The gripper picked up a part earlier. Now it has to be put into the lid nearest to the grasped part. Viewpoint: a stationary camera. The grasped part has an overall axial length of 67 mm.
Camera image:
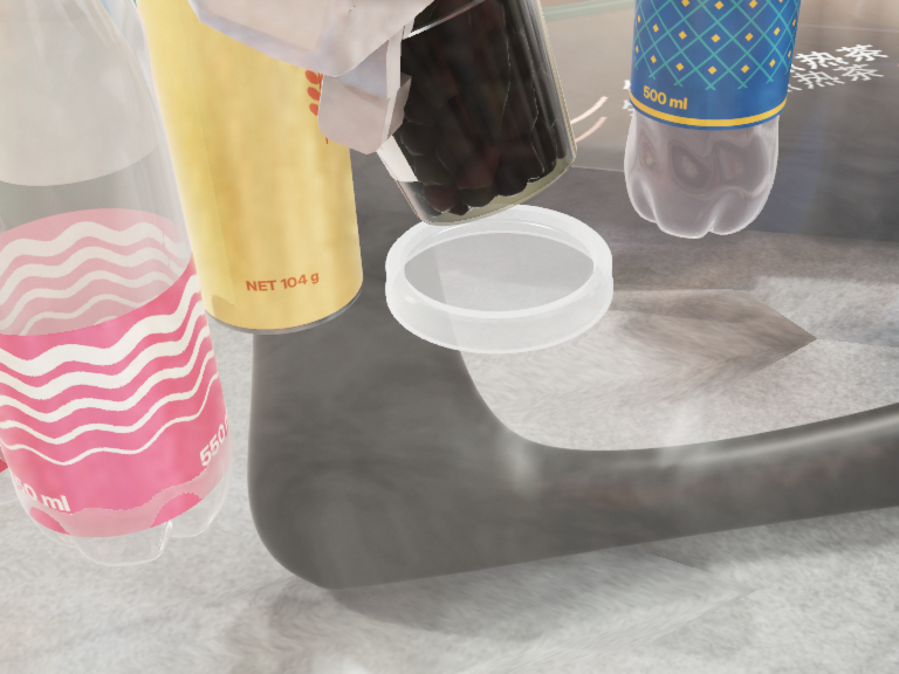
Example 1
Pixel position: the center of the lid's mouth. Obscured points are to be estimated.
(498, 256)
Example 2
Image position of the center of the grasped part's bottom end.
(496, 183)
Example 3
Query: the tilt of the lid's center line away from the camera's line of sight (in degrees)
59
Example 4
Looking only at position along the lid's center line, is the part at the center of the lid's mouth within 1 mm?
no
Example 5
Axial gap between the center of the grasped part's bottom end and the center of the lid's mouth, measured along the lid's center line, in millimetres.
23.3 mm
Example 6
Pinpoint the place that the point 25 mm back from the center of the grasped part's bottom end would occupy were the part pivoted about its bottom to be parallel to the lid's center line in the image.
(495, 103)
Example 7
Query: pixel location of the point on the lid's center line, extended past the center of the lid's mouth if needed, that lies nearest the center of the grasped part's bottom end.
(497, 187)
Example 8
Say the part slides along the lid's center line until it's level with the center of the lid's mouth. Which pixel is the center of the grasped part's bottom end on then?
(498, 251)
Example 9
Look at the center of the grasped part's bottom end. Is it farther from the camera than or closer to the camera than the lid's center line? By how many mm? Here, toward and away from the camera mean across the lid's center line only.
2.8 mm farther
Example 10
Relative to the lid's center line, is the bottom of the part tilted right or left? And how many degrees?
21° right
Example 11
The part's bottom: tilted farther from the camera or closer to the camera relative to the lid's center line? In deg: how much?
8° closer
